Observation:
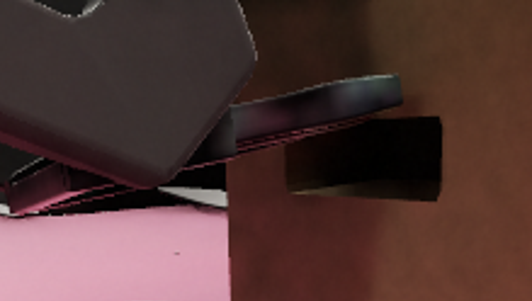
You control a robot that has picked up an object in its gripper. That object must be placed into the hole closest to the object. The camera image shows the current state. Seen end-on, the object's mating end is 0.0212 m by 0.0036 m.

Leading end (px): (365, 104)
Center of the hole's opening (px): (354, 159)
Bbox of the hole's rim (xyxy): [284, 115, 442, 202]
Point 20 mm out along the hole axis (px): (178, 185)
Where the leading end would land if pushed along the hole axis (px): (367, 104)
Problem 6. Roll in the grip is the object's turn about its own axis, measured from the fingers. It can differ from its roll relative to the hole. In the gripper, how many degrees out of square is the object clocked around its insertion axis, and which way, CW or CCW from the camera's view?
2.2° CCW
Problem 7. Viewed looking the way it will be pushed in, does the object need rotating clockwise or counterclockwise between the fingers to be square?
clockwise
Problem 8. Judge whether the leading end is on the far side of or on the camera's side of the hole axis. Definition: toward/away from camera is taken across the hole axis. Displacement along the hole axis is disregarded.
Camera's side
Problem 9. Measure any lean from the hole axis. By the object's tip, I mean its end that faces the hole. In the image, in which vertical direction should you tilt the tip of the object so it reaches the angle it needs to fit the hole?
Down
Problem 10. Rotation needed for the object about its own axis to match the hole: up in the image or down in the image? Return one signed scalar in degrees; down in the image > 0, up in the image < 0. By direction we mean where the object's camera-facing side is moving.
9.3
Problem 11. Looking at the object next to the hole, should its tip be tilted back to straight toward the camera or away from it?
Its tip should be tilted back away from the camera.
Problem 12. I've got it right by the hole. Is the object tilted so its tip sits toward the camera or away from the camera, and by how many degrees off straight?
Tip toward the camera, 2.1°
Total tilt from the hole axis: 4.0°
